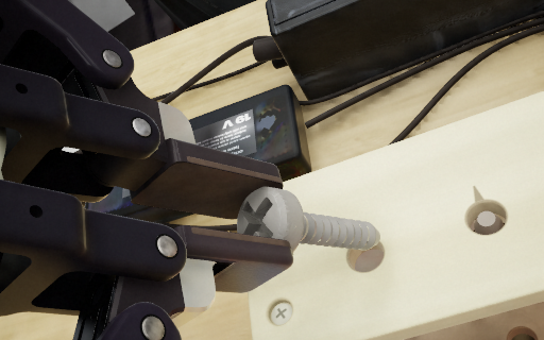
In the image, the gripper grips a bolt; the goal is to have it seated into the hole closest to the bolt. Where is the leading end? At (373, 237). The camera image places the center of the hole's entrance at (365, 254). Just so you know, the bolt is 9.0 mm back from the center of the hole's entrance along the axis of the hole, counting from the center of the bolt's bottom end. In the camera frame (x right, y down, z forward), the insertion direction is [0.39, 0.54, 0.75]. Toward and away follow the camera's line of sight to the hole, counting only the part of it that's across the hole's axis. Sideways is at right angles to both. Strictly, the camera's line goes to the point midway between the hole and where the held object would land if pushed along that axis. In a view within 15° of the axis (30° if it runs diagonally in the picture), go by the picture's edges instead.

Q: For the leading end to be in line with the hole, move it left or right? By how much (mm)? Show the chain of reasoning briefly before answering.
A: Leading end at (373, 237), hole at (365, 254)
Gap along the axis ≈ 9.0 mm
Pushed straight in, it lands at (380, 249)
Its miss has a component of 15.9 px right
Scale that way ≈ 3.04 px/mm
Offset = 15.9 / 3.04 = 5.2 mm
Answer: 5.2 mm left

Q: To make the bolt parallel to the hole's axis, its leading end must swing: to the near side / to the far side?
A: Near side

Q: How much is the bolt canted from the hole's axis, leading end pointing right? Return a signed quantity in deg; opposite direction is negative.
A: 30

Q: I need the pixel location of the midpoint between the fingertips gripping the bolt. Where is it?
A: (262, 232)

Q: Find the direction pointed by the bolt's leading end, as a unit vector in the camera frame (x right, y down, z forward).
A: [0.73, 0.15, 0.67]

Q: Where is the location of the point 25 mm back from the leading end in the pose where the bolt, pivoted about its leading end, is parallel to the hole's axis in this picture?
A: (349, 197)

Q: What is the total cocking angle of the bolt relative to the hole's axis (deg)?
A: 30
